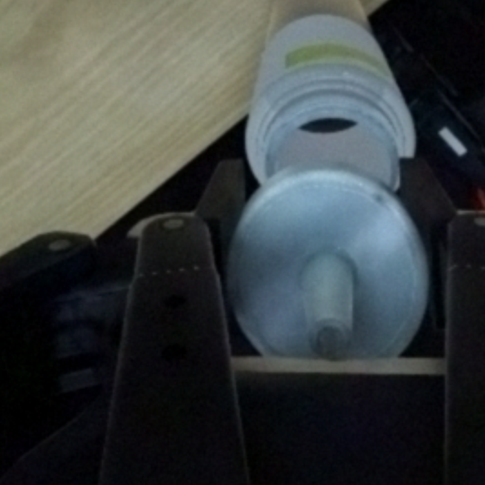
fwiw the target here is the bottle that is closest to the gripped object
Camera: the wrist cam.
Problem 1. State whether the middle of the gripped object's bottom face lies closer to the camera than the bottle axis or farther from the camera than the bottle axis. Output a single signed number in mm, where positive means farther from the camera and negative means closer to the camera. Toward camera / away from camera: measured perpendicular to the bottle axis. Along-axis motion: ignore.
+4

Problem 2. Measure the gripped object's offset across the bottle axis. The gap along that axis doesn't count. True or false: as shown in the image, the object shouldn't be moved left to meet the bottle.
True

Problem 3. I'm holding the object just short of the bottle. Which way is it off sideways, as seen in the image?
Left.

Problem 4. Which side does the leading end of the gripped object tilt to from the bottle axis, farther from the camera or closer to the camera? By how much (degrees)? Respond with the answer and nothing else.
20° farther

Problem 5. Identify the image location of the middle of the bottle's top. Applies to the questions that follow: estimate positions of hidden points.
(332, 171)

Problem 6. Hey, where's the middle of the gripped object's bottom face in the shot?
(325, 255)

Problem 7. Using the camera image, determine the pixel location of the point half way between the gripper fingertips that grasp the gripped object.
(322, 196)

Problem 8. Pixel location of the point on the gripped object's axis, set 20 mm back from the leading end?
(327, 298)

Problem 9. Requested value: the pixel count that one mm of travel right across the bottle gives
3.9

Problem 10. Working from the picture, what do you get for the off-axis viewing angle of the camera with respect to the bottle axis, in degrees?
32

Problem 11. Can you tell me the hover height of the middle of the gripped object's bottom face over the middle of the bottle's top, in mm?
25

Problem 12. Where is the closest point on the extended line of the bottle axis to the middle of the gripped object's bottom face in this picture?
(339, 237)

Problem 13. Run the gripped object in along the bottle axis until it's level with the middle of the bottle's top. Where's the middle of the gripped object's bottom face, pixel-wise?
(321, 186)
